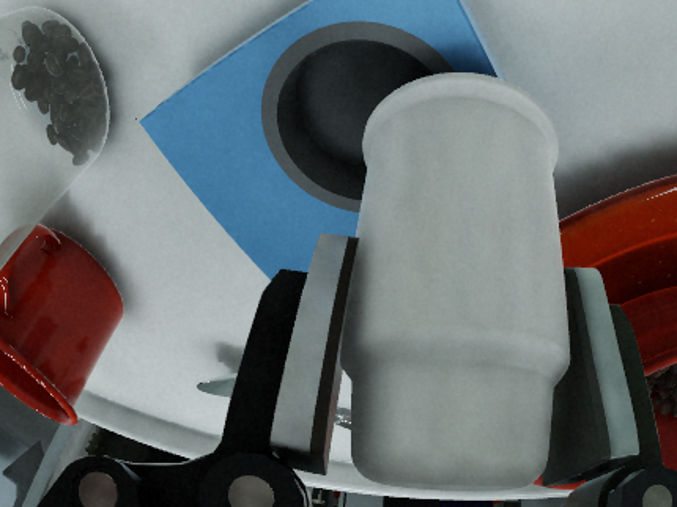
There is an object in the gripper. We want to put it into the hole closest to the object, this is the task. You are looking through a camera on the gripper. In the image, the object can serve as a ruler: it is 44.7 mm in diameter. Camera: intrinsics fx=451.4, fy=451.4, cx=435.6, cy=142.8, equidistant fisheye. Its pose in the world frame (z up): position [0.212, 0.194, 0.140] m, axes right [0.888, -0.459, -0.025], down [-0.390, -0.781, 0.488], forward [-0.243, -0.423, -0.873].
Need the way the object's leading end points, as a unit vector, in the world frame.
[0.14, 0.21, -0.97]
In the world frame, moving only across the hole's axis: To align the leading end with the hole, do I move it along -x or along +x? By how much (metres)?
0.0217 m -x
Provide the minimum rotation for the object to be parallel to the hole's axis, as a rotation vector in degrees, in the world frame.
[-12, 8, 0]
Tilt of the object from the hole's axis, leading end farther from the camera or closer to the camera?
closer
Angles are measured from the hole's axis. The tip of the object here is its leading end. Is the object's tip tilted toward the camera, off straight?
Yes.
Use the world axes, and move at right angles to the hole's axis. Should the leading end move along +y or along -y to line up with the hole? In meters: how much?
0.0113 m +y
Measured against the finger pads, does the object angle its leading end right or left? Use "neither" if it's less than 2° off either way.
neither
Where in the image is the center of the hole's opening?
(362, 127)
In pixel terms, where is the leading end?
(460, 149)
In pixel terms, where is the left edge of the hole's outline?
(276, 113)
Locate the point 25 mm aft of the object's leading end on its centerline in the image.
(457, 240)
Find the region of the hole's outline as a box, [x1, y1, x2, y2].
[277, 39, 454, 201]
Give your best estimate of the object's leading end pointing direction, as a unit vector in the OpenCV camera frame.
[0.06, -0.69, 0.72]
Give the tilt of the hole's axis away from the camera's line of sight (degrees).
29
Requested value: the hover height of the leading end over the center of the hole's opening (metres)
0.0104
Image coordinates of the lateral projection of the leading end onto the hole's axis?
(355, 147)
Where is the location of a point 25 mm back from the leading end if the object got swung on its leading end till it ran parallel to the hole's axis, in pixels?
(463, 217)
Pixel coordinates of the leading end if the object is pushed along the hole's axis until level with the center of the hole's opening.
(459, 129)
